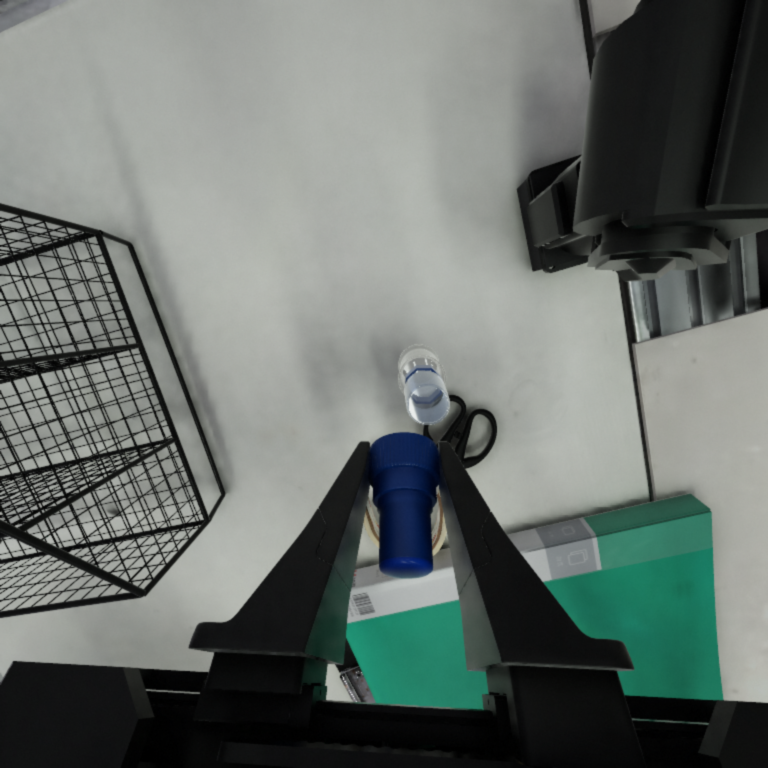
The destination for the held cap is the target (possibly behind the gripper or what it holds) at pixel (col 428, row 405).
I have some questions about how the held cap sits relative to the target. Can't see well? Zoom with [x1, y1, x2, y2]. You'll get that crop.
[200, 340, 520, 660]
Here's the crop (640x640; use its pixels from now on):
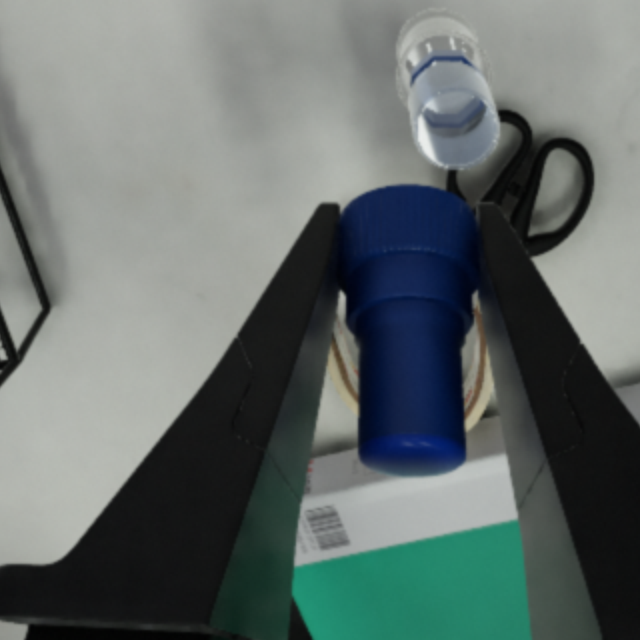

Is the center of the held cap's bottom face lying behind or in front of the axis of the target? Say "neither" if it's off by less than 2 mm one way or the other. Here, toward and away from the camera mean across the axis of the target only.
Behind

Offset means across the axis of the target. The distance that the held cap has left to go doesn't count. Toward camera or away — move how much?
11.2 mm toward the camera.

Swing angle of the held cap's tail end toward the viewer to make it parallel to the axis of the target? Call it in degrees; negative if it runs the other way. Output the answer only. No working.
+33

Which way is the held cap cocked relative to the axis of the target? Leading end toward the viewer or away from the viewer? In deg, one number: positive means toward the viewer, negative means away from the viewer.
+33

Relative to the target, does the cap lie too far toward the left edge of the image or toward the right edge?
It lies too far toward the left edge.

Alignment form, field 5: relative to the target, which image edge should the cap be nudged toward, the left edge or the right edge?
Right edge

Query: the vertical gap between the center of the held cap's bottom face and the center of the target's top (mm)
24.9

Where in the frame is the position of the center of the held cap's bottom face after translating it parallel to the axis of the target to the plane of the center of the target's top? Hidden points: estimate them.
[407, 180]

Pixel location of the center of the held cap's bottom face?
[407, 223]

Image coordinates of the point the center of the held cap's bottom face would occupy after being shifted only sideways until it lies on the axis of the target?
[464, 165]

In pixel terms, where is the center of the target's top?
[456, 130]
